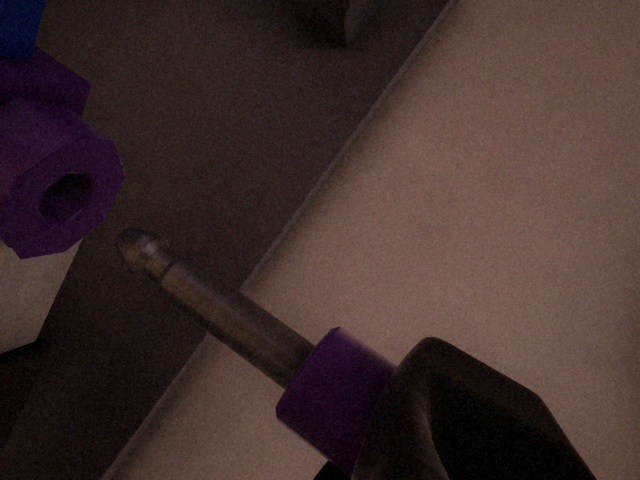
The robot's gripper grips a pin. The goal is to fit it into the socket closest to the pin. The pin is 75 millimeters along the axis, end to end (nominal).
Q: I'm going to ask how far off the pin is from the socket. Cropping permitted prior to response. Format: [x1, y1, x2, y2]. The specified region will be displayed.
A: [0, 70, 300, 370]
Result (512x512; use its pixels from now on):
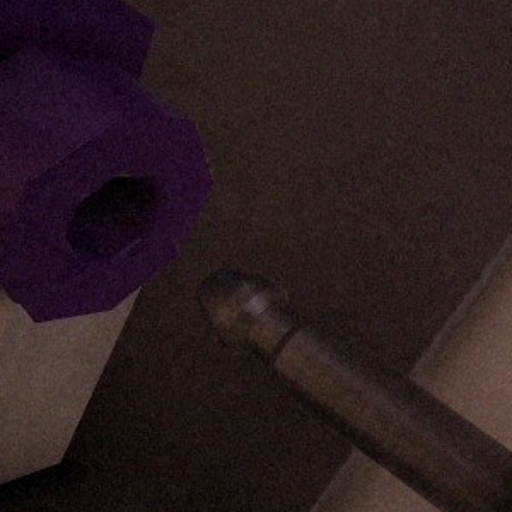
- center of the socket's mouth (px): x=114, y=221
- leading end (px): x=210, y=285
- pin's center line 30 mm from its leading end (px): x=452, y=463
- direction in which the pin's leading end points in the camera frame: [-0.82, -0.54, 0.20]
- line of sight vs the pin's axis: 61°
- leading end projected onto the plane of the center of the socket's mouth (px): x=148, y=241
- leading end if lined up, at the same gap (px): x=180, y=269
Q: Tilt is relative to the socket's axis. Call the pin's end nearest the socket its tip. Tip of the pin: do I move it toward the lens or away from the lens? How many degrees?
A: Toward the lens, 2°
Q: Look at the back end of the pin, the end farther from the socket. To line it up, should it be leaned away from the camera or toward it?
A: Away
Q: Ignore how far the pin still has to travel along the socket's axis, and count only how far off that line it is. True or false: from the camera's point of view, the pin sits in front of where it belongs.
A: False
